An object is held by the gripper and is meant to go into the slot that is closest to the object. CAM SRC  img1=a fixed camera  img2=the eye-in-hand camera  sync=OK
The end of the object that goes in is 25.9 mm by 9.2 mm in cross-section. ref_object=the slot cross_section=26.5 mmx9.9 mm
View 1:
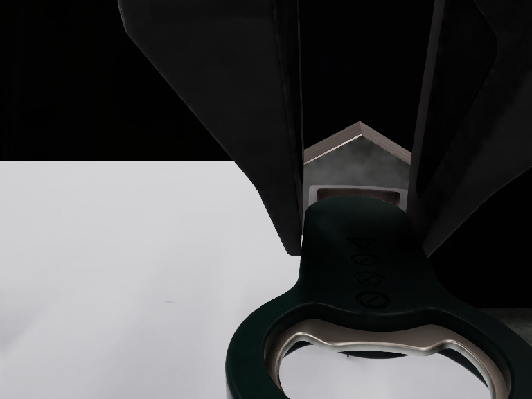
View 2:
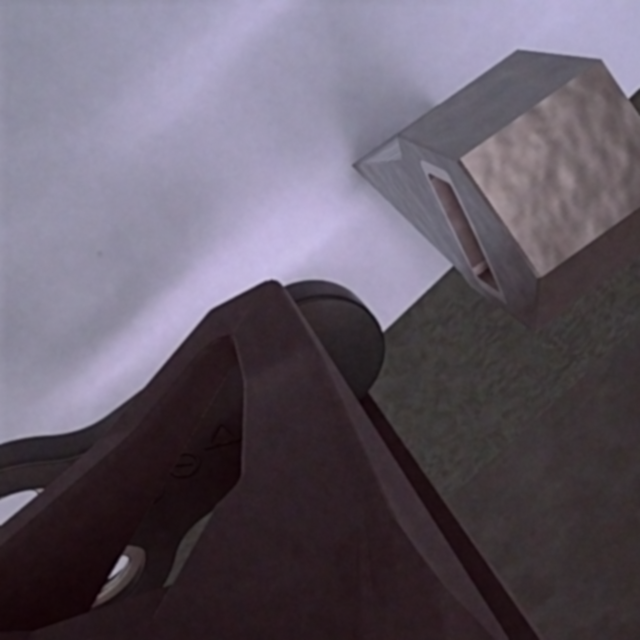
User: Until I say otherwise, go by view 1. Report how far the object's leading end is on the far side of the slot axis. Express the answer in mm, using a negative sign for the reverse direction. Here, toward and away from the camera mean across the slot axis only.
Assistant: -5.4
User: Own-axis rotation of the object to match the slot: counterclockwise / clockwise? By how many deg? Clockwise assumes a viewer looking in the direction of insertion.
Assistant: clockwise, 1 degree
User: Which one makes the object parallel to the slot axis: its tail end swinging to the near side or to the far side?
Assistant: near side
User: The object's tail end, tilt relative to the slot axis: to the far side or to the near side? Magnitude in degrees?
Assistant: far side, 2 degrees
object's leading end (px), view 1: (352,209)
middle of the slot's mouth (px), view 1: (357,203)
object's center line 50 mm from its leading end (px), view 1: (365,300)
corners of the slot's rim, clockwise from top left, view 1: (317,186), (400,190), (397,219), (316,215)
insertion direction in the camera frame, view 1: [0.15, -0.29, 0.95]
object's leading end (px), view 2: (369,309)
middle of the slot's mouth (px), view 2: (464,234)
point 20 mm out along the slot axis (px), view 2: (379,295)
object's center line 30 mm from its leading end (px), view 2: (235,407)
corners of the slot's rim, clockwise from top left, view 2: (425,171), (451,184), (502,294), (475,276)
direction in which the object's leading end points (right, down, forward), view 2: [0.81, -0.59, -0.03]
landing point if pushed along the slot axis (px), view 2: (475,234)
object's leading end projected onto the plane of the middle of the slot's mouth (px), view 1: (351,187)
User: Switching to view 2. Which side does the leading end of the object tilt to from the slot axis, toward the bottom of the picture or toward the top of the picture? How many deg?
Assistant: up, 1 degree
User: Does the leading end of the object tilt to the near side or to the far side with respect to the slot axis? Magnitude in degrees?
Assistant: near side, 3 degrees
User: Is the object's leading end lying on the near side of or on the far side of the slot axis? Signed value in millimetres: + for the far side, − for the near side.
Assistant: -5.6
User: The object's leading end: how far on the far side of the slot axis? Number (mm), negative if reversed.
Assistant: -5.6
